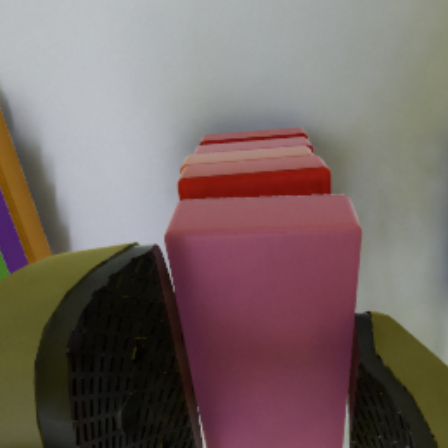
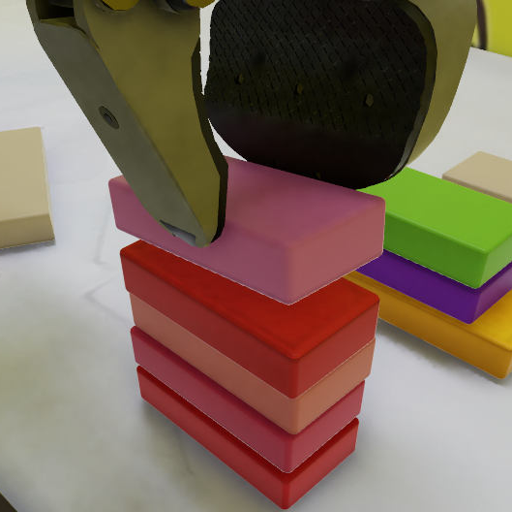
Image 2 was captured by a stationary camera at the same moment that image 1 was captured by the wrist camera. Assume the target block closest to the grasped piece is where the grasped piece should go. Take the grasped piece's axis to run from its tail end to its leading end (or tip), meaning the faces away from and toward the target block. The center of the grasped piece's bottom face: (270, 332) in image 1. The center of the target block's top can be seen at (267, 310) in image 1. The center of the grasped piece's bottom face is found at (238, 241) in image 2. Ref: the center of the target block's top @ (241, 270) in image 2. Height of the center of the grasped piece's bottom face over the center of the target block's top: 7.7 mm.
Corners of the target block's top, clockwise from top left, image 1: (173, 178), (333, 165), (335, 406), (216, 420)
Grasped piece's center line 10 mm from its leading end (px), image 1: (271, 366)
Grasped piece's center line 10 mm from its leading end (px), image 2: (235, 199)
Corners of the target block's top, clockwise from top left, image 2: (114, 249), (203, 205), (385, 295), (295, 360)
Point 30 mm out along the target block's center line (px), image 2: (239, 148)
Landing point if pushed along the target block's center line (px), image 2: (239, 270)
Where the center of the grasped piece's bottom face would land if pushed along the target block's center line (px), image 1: (268, 312)
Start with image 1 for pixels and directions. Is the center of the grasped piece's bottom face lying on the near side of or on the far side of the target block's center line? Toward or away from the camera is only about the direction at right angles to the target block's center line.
Far side
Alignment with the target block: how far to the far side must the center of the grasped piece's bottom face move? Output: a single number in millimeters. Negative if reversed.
-1
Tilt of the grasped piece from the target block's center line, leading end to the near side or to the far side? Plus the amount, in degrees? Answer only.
Near side, 7 degrees
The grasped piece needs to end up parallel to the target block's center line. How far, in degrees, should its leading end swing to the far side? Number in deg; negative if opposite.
7
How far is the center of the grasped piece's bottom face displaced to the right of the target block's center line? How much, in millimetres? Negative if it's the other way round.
0
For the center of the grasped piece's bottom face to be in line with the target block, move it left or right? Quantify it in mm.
0 mm
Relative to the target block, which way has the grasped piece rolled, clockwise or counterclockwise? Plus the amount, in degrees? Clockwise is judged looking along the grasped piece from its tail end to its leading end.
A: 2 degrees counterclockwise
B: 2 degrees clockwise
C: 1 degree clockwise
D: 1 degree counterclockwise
B
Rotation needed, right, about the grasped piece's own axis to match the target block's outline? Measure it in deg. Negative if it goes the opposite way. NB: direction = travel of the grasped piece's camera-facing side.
-2
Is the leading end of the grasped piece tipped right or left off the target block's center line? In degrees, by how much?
Right, 4 degrees
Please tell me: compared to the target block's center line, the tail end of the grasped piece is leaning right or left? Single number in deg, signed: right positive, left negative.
-4
